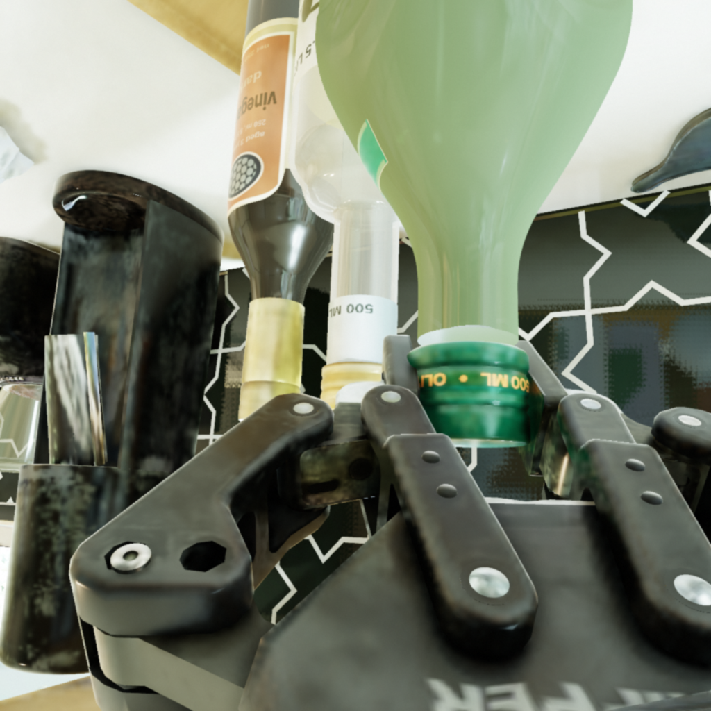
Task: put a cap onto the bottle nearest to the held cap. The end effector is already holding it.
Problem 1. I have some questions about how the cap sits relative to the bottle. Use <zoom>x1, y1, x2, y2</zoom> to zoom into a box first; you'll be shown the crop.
<zoom>360, 310, 540, 490</zoom>
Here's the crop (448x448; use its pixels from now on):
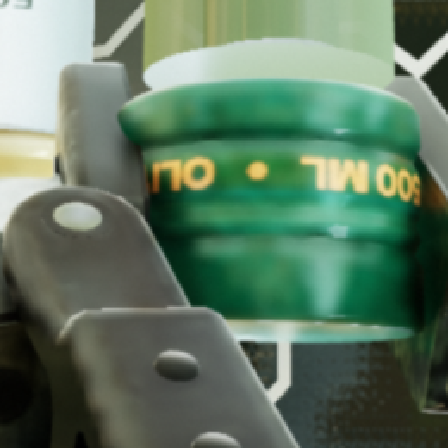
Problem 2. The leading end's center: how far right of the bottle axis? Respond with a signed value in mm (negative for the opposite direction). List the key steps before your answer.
Leading end at [265, 109], bottle at [267, 78]
Gap along the axis ≈ 2.3 mm
Pushed straight on, it lands at [265, 88]
Its miss has a component of 2.2 px left
Scale that way ≈ 9.83 px/mm
Offset = 2.2 / 9.83 = 0.2 mm
Final answer: -0.2
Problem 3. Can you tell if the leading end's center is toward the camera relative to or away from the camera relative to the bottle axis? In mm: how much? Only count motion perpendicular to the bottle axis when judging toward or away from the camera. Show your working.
Leading end at [265, 109], bottle at [267, 78]
Gap along the axis ≈ 2.3 mm
Pushed straight on, it lands at [265, 88]
Its miss has a component of 9.6 px away from the camera
Scale that way ≈ 2.52 px/mm
Offset = 9.6 / 2.52 = 3.8 mm
Final answer: Away, 3.8 mm
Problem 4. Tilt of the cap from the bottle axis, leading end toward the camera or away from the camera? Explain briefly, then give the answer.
If it were straight, the cap would be seen about 76° from end-on
It's seen about 78° from end-on
Its back end leans 78 - 76 = 2° away from the camera, so its leading end points toward the camera
Final answer: Toward
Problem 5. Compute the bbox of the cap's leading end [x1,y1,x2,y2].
[116, 73, 419, 138]
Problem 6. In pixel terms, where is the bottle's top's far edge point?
[267, 108]
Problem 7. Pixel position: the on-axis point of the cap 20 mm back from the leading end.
[265, 301]
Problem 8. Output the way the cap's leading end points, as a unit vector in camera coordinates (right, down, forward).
[0.04, -0.98, 0.21]
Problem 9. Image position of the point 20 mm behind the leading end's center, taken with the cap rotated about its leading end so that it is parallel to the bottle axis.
[265, 300]
